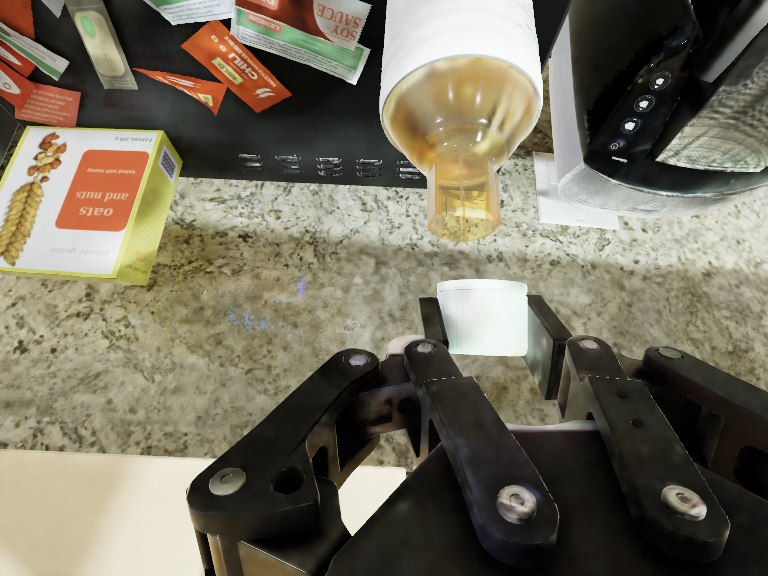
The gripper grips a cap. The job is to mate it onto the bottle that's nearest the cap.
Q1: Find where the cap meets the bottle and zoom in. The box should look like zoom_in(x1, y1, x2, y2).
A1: zoom_in(360, 160, 610, 410)
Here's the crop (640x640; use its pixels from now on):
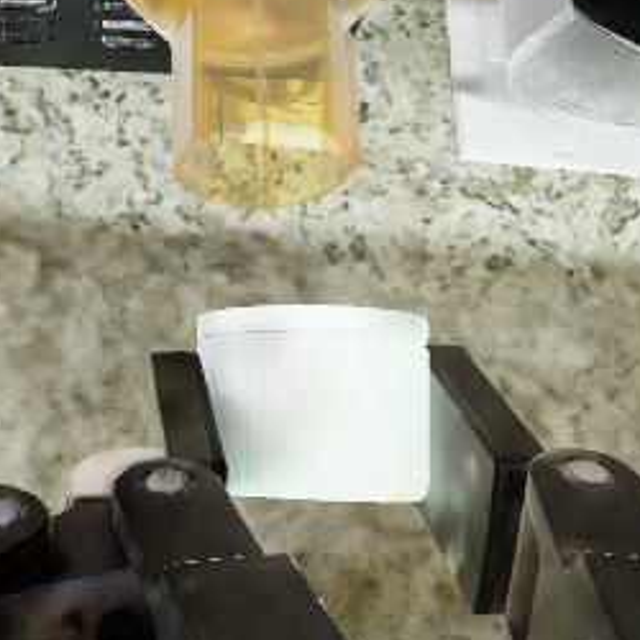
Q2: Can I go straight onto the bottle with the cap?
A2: No. Swing the cap's rear end 3° right and 16° toward the camera, pivoting on its leading end. Move the cap 5.5 mm left and 7.6 mm toward the camera. Then slide it straight on.
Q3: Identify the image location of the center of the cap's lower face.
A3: [309, 319]
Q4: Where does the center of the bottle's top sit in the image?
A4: [264, 167]
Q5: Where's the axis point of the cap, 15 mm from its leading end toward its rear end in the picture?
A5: [308, 426]
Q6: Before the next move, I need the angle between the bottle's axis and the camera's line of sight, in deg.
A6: 59
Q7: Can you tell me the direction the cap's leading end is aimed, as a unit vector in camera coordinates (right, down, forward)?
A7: [0.04, -0.99, 0.12]
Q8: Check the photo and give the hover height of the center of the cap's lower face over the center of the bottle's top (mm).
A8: 20.8
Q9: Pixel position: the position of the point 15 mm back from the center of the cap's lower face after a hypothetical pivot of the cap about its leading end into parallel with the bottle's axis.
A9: [314, 421]
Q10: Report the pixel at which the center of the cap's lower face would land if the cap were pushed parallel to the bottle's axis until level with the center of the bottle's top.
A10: [303, 190]
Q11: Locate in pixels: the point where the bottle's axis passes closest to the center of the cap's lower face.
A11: [268, 299]
